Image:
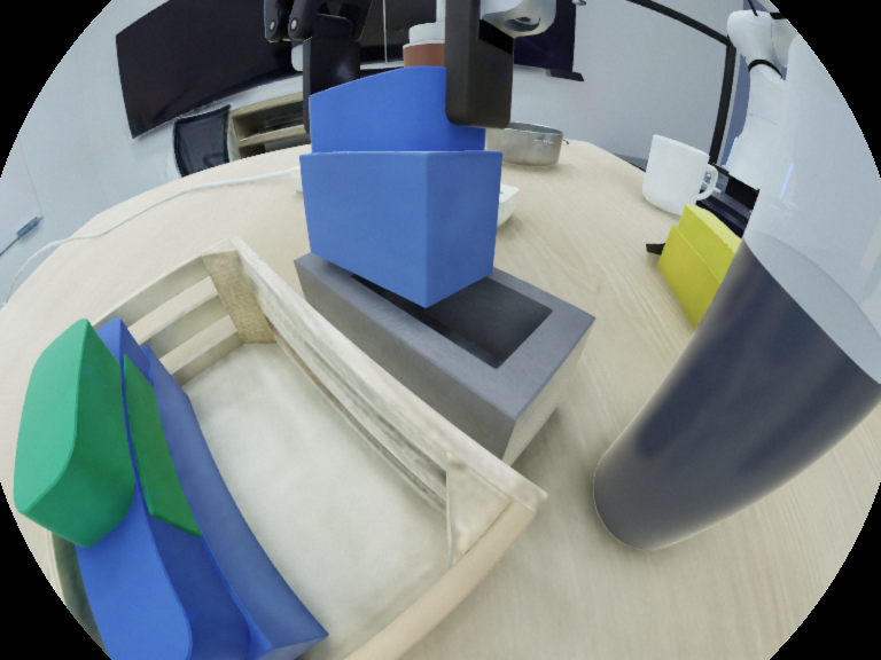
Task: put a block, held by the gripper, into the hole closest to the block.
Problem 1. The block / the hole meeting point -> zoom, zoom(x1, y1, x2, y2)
zoom(230, 20, 700, 490)
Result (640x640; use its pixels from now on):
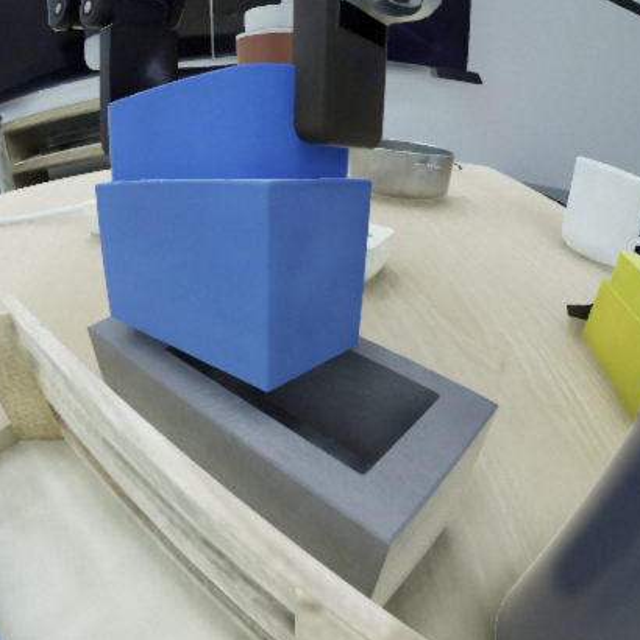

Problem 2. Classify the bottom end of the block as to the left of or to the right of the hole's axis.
left

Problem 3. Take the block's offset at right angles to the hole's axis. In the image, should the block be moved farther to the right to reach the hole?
Yes

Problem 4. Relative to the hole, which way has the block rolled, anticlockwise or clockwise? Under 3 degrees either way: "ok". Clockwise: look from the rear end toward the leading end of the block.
ok

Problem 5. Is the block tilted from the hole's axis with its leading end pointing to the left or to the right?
left

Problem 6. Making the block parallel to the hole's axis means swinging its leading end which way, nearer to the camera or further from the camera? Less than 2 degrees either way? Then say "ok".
further

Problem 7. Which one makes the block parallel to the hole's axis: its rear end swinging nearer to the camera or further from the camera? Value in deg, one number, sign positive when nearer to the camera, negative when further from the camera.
8.3

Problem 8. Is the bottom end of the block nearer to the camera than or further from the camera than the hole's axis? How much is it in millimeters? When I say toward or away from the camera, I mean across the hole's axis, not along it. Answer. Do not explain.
further, 12 mm

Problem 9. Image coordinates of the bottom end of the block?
[220, 325]

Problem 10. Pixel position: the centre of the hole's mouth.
[293, 368]

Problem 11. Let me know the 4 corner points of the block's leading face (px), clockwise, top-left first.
[109, 316], [194, 288], [359, 343], [267, 392]

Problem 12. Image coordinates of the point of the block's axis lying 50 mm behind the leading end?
[214, 122]

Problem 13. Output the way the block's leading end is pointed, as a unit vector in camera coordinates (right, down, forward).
[-0.02, 0.82, 0.57]

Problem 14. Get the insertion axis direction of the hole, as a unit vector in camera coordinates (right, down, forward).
[0.01, 0.73, 0.69]

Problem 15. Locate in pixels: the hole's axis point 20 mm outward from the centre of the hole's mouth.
[293, 293]

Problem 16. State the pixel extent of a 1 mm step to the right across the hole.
4.2

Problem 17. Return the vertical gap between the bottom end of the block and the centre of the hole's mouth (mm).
6 mm

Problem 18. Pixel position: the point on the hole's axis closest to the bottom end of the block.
[293, 347]

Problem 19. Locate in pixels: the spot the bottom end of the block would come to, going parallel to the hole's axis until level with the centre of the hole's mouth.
[223, 346]
